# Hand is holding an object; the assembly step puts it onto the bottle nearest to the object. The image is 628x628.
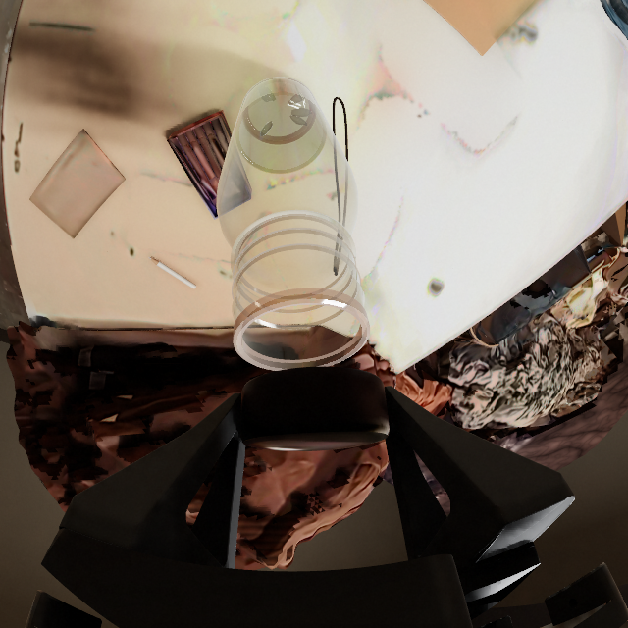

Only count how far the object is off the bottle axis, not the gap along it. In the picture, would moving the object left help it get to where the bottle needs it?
Yes

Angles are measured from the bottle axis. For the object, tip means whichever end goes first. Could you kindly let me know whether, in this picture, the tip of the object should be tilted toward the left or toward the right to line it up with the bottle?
The tip should be tilted toward the left.

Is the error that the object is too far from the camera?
Yes

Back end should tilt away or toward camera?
toward
